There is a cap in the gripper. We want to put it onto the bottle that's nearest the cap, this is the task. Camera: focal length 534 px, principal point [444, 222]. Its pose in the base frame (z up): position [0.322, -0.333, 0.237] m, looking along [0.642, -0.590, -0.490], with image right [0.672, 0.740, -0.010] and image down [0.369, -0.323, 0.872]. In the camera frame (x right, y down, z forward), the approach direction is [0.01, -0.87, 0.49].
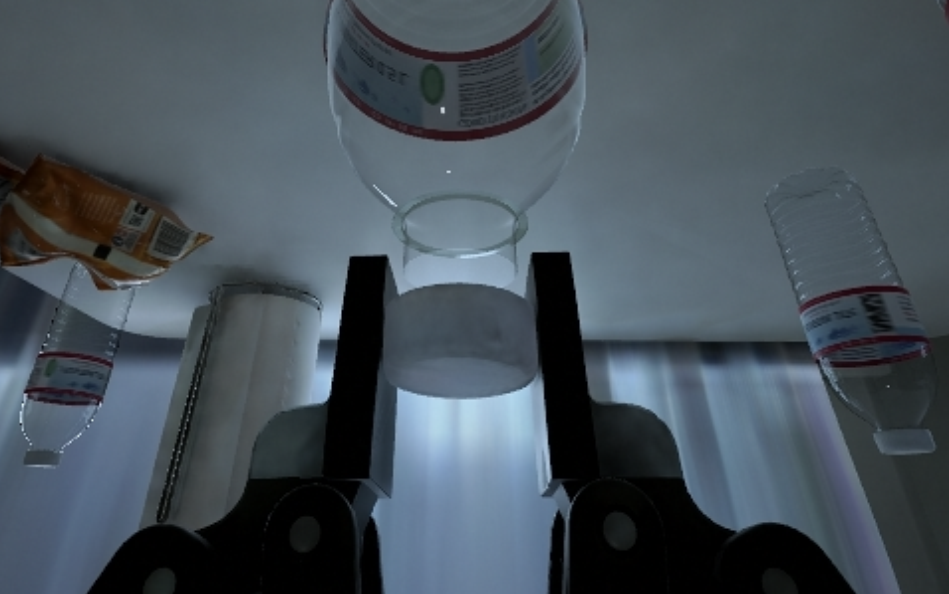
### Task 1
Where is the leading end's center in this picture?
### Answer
[459, 316]
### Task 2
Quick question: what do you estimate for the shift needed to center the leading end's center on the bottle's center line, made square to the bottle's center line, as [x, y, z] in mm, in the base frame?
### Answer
[1.6, -1.2, 0.0]
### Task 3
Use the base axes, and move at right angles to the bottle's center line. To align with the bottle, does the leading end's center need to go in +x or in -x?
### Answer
+x
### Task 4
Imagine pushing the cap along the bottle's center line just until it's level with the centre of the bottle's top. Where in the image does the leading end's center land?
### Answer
[459, 270]
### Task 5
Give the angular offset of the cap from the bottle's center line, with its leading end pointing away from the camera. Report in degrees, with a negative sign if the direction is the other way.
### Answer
4.1
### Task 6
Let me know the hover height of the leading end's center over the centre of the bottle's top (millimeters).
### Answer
9.4 mm
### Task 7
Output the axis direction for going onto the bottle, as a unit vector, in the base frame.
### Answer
[0.00, 0.00, -1.00]
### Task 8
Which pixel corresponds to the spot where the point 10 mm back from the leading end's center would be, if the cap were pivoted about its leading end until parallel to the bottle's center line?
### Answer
[459, 371]
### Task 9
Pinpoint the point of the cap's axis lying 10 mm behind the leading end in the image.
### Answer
[459, 370]
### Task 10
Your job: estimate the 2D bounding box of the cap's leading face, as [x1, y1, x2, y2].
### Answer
[382, 281, 536, 344]
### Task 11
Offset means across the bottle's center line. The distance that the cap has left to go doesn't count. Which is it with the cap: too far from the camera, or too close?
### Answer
Too close to the camera, 2.0 mm.
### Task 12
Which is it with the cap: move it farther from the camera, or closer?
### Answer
Move it farther from the camera, 2.0 mm.
